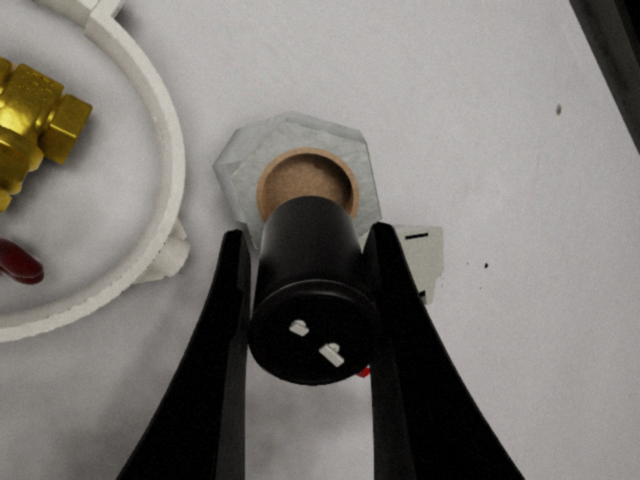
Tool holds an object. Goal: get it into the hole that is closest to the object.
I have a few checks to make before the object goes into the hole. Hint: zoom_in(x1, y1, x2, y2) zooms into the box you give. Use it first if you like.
zoom_in(160, 110, 430, 380)
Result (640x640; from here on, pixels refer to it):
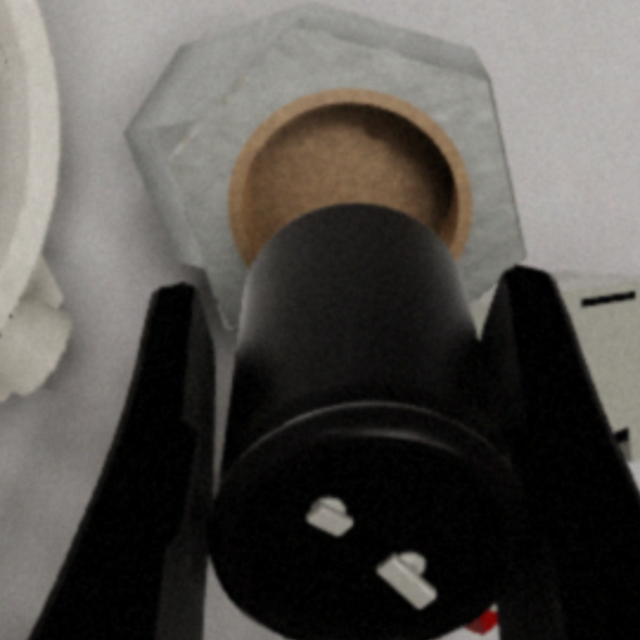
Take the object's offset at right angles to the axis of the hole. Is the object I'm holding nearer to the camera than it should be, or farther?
It's farther than it should be.
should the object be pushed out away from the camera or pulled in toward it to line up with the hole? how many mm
pulled in toward the camera, 5.4 mm
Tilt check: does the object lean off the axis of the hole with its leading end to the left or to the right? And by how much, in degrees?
left, 3.6°
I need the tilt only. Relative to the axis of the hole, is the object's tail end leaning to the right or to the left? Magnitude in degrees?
right, 3.6°
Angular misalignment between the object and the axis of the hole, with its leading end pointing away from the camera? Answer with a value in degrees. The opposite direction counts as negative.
-7.0
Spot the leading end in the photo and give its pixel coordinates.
(354, 297)
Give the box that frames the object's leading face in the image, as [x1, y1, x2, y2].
[245, 198, 462, 385]
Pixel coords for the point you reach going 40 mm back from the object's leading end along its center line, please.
(368, 519)
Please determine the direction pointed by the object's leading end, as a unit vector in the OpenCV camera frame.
[-0.05, -0.52, 0.85]
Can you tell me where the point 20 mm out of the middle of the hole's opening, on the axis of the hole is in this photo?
(345, 262)
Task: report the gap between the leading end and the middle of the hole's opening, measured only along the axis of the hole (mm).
18.5 mm
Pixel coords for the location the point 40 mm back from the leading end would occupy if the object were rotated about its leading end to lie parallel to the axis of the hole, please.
(343, 475)
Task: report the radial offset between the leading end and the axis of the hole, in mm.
5.5 mm
